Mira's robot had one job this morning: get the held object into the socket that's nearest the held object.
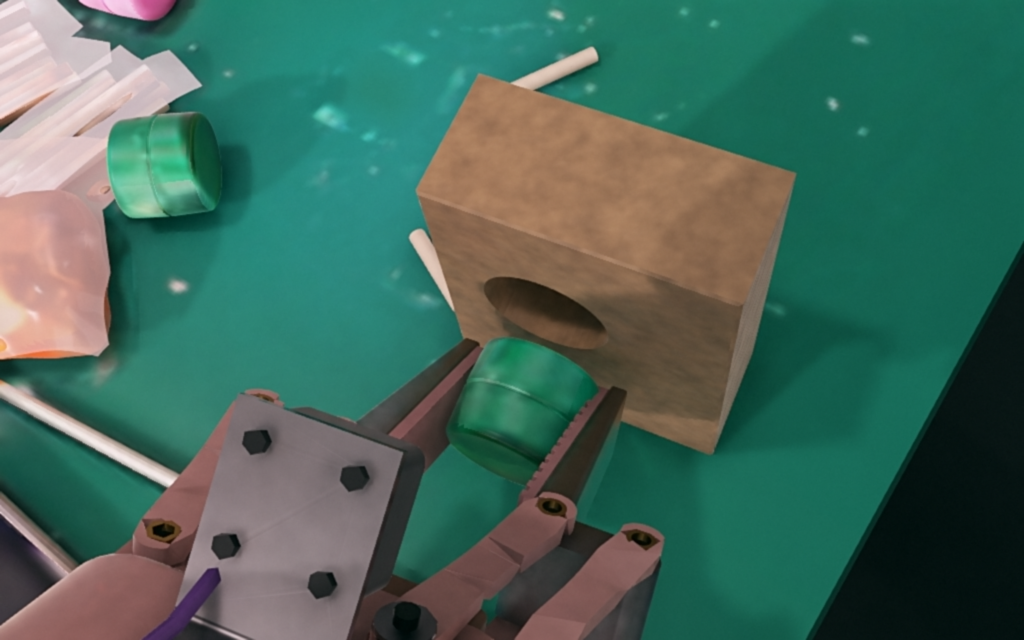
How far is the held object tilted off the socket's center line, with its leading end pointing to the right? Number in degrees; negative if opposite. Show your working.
Leading end at x=544, y=368
20 mm back along its center line: x=510, y=437
If it were straight, that would be at x=511, y=438
The difference has a component of 1.4 px to the left
At about 4.09 px/mm, that's 1.4 / 4.09 = 0.3 mm
Its rear end leans asin(0.3 / 20) = 1° that way, so its leading end points to the right
Answer: 1
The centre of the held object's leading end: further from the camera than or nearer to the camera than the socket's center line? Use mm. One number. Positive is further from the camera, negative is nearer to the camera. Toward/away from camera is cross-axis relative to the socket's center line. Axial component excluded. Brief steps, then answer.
Leading end at x=544, y=368, socket at x=545, y=313
Gap along the axis ≈ 10.5 mm
Pushed straight in, it lands at x=560, y=332
Its miss has a component of 10.5 px further from the camera
Scale that way ≈ 1.43 px/mm
Offset = 10.5 / 1.43 = 7.3 mm
Answer: 7.3
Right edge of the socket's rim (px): x=606, y=342
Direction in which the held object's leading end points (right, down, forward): [0.42, -0.84, 0.35]
